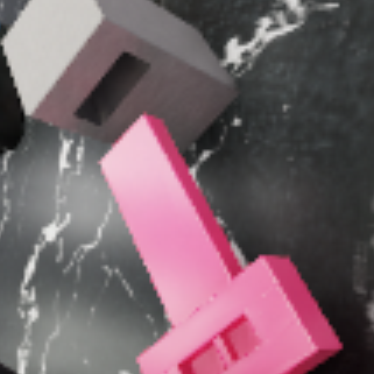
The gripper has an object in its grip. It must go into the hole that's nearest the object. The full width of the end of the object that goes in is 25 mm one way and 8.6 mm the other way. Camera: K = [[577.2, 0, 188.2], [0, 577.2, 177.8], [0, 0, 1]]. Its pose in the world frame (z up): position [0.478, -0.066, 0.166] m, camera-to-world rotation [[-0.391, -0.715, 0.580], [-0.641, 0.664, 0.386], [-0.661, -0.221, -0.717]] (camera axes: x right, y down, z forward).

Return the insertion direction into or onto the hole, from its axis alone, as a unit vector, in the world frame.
[1.00, 0.00, 0.00]

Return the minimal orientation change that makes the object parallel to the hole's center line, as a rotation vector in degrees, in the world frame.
[0, 5, 2]

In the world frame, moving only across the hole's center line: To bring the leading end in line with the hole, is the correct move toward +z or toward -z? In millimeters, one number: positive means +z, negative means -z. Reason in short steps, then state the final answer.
Move to the right ≈ 2.3 mm, along [0.00, -0.85, -0.53]
Move further from the camera ≈ -9.4 mm, along [0.00, 0.53, -0.85]
z: 2.3 × -0.53 + -9.4 × -0.85 = 6.8 mm
Answer: 6.8

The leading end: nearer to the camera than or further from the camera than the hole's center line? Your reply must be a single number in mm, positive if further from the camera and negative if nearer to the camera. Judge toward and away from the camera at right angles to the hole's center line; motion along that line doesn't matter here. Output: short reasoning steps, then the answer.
Leading end at [129, 140], hole at [112, 90]
Gap along the axis ≈ 15.4 mm
Pushed straight in, it lands at [114, 111]
Its miss has a component of 19.8 px further from the camera
Scale that way ≈ 2.09 px/mm
Offset = 19.8 / 2.09 = 9.5 mm
Answer: 9.5

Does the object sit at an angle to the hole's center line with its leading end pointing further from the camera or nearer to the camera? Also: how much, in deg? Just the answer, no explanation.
5 degrees nearer

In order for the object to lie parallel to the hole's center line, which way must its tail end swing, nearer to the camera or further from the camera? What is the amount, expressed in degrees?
5 degrees nearer

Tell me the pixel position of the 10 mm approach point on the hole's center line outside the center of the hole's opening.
[121, 109]

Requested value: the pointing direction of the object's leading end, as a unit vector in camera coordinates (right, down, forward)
[-0.41, -0.76, 0.50]
